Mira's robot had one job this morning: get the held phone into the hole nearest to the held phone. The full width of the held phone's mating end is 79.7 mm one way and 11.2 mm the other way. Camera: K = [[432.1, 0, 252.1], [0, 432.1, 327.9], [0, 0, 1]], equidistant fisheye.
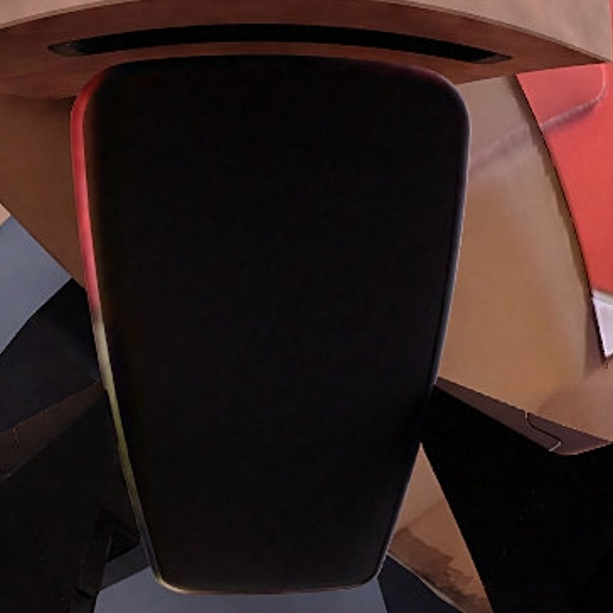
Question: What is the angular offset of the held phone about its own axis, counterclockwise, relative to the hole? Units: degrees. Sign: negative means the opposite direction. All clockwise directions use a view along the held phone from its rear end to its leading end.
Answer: 1
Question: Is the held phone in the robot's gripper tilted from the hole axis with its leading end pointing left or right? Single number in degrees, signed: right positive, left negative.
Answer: 0
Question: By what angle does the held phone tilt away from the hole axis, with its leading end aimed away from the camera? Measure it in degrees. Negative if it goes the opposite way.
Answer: -1
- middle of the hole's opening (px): [288, 33]
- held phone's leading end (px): [273, 56]
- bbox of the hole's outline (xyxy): [62, 43, 501, 62]
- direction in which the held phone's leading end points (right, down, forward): [-0.01, -0.91, -0.42]
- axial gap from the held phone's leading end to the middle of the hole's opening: 3.9 mm
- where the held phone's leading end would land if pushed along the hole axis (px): [273, 38]
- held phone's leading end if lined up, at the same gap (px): [289, 53]
